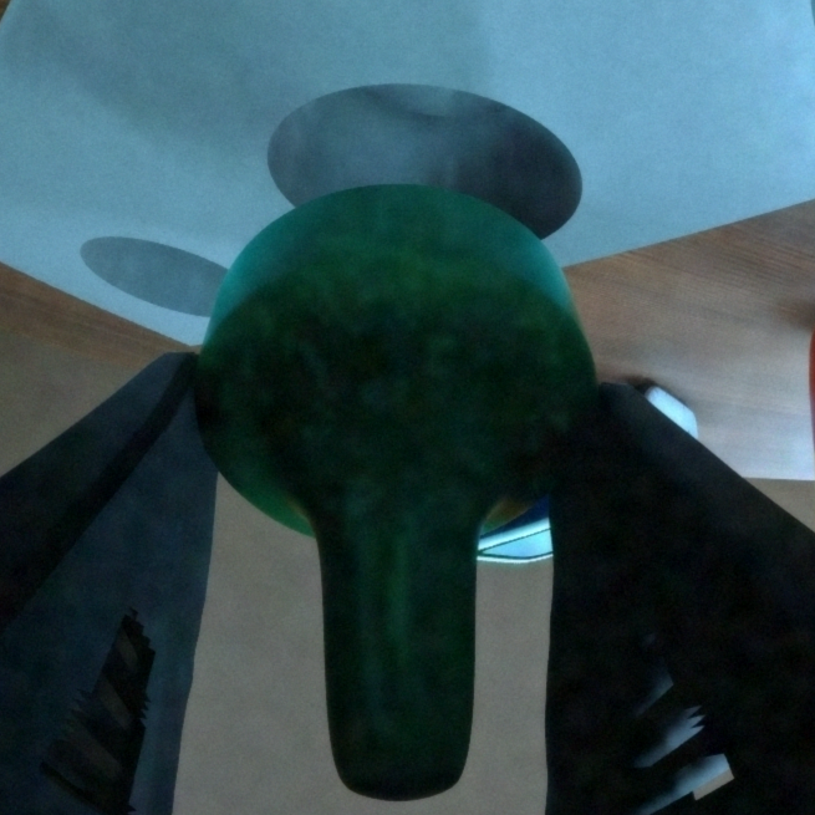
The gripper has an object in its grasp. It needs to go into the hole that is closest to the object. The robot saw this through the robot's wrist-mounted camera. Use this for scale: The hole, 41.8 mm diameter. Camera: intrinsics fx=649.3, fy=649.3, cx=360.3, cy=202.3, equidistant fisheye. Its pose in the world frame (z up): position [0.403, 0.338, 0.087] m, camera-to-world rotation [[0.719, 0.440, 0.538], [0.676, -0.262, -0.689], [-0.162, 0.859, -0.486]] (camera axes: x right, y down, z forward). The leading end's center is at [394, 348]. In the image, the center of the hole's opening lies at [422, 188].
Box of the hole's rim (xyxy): [267, 84, 582, 258]
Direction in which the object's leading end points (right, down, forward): [0.03, -0.44, 0.90]
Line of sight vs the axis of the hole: 59 degrees
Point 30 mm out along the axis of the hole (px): [389, 414]

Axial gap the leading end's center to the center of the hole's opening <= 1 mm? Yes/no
No
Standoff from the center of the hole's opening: 23.0 mm
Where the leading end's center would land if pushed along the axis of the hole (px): [419, 176]

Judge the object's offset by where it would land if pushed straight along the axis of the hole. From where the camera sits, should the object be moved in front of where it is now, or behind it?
behind

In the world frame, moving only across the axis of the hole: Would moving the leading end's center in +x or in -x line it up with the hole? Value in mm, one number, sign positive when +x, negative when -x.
+2.4

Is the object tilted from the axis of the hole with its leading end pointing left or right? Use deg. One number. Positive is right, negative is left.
-6

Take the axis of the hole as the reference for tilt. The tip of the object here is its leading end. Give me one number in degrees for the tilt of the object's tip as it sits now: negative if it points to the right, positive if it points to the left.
+6°

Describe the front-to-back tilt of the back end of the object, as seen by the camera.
Leaning toward the camera

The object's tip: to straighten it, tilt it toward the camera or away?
Toward, by 34°.

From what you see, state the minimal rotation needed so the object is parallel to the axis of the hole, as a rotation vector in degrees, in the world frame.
[29, 19, 0]

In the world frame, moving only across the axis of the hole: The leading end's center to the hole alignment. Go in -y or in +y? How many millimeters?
1.6 mm -y

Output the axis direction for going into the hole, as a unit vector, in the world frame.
[0.00, 0.00, -1.00]
